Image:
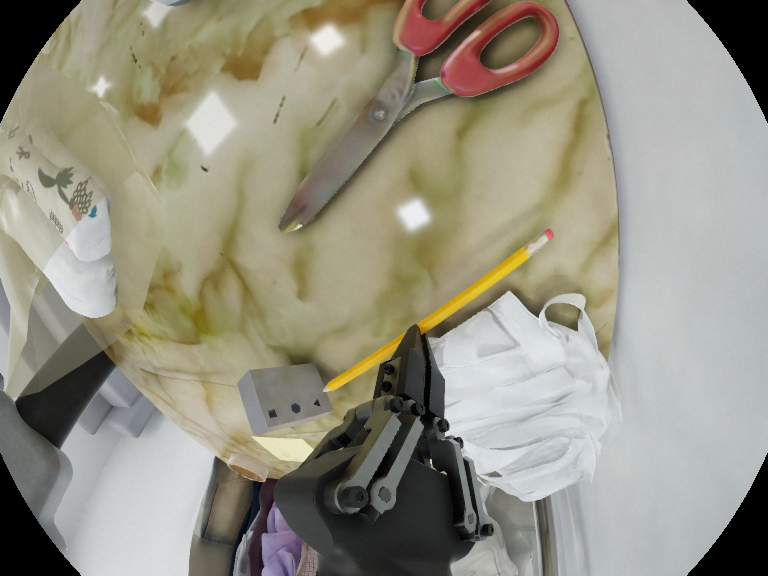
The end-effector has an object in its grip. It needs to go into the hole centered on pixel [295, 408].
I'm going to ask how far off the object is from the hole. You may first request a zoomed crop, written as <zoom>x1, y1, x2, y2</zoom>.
<zoom>260, 340, 360, 440</zoom>
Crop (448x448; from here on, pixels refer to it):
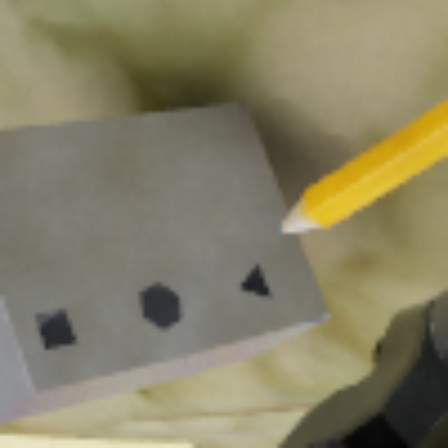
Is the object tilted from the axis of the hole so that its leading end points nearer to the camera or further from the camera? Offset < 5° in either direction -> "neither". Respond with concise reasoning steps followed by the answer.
Leading end at (278, 232)
30 mm back along its center line: (398, 158)
If it were straight, that would be at (382, 164)
The difference has a component of 18.1 px further from the camera
At about 4.47 px/mm, that's 18.1 / 4.47 = 4.0 mm
Its tail end leans asin(4.0 / 30) = 8° that way, so its leading end points nearer to the camera
Answer: nearer
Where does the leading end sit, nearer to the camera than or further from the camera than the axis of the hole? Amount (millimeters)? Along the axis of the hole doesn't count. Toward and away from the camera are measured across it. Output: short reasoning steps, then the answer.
Leading end at (278, 232), hole at (161, 306)
Gap along the axis ≈ 28.4 mm
Pushed straight in, it lands at (198, 283)
Its miss has a component of 43.6 px further from the camera
Scale that way ≈ 4.39 px/mm
Offset = 43.6 / 4.39 = 9.9 mm
Answer: 9.9 mm further
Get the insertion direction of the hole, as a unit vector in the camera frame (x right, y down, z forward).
[-0.67, 0.58, 0.47]
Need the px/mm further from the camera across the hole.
4.5
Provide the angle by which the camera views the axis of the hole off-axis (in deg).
34
